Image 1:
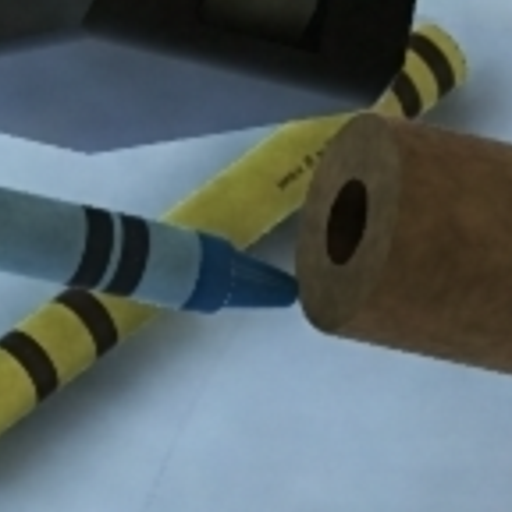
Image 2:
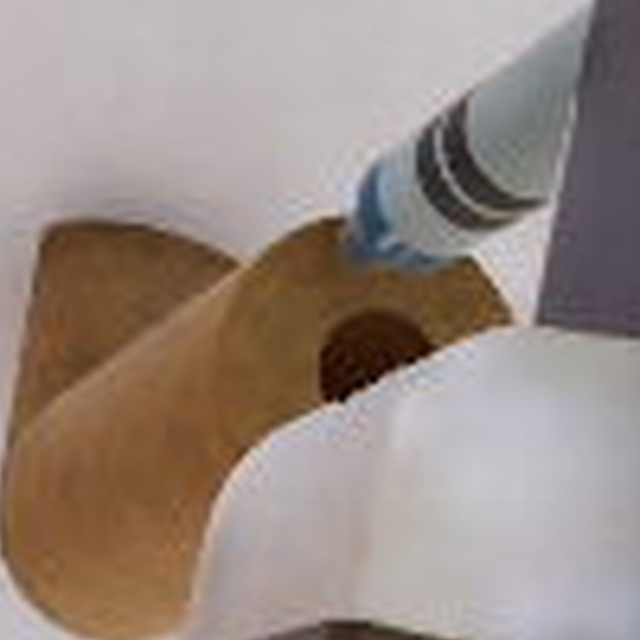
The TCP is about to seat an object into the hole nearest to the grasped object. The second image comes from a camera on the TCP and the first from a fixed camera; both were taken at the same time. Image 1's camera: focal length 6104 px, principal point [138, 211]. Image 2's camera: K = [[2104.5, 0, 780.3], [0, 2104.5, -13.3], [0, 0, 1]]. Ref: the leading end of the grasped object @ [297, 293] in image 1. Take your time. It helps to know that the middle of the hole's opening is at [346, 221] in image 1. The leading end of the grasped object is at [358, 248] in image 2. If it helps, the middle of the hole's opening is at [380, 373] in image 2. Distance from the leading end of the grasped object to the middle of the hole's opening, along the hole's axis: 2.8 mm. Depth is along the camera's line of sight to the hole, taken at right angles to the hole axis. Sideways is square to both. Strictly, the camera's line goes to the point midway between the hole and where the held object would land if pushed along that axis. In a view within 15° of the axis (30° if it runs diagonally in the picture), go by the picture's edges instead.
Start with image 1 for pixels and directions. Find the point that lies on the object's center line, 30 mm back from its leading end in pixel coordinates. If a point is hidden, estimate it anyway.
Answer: [19, 233]
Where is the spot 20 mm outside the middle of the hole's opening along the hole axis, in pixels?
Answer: [163, 179]
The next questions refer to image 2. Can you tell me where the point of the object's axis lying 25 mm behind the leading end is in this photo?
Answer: [530, 131]
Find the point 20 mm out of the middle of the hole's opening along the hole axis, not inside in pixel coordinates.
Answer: [519, 299]
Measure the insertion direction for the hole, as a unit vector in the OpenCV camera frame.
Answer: [-0.55, 0.36, 0.75]
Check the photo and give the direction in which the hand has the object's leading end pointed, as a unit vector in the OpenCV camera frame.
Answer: [-0.55, 0.36, 0.76]
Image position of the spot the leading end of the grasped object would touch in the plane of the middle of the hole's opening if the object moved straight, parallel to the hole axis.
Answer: [341, 259]
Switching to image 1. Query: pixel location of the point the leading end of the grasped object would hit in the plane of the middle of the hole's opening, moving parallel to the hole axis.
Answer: [322, 299]
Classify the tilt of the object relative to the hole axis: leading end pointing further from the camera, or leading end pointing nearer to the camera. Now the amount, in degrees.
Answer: 0°
